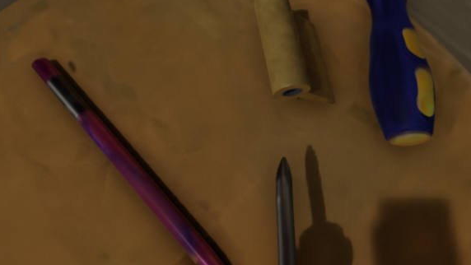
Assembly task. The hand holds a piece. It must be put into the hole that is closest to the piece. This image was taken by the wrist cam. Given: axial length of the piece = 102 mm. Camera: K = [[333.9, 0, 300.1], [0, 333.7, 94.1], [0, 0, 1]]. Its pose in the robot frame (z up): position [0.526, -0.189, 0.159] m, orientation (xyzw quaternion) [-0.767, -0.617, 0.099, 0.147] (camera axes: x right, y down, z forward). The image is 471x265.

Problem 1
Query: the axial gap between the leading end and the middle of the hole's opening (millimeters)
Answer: 25.9
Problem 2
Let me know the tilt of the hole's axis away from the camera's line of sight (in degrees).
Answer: 70
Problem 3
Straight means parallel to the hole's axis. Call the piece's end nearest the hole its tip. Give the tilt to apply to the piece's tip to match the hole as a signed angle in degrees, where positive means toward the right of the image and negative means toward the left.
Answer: -10°
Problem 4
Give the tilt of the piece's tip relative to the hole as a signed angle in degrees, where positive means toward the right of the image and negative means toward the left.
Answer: +10°
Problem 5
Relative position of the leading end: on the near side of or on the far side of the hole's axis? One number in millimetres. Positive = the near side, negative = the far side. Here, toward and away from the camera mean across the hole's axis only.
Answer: +5.1
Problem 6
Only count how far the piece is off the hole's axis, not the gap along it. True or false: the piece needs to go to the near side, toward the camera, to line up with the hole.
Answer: False
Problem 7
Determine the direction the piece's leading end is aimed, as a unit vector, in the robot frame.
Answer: [-0.97, 0.18, -0.18]
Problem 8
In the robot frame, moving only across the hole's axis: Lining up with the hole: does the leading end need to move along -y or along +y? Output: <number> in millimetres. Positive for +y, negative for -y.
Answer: +8.8
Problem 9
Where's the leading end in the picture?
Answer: [283, 157]
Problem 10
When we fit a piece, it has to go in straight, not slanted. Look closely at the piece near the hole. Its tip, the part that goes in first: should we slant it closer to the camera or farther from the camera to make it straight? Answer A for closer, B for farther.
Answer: A
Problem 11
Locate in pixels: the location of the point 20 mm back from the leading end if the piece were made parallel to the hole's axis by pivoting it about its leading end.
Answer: [295, 214]
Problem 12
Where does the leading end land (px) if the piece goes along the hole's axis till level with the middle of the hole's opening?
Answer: [270, 92]
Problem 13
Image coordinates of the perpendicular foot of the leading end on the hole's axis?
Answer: [306, 154]
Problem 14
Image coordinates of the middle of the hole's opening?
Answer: [292, 92]
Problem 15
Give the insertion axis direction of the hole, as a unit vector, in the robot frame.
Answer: [-1.00, 0.00, 0.00]
